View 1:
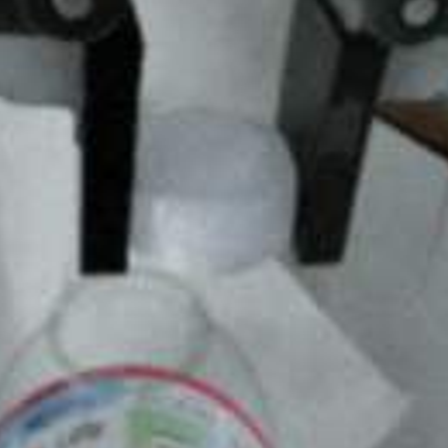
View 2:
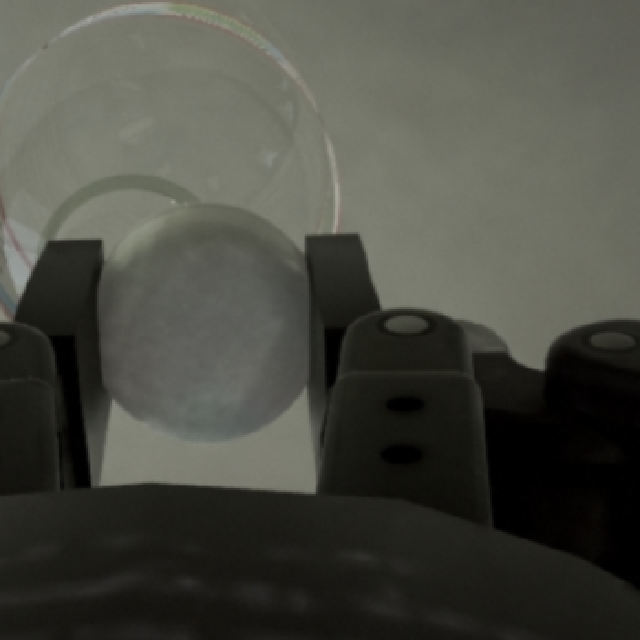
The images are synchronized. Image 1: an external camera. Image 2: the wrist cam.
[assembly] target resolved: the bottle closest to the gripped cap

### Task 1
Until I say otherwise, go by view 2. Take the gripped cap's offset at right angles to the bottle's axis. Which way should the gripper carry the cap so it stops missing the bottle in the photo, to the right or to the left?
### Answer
It should carry it to the left.
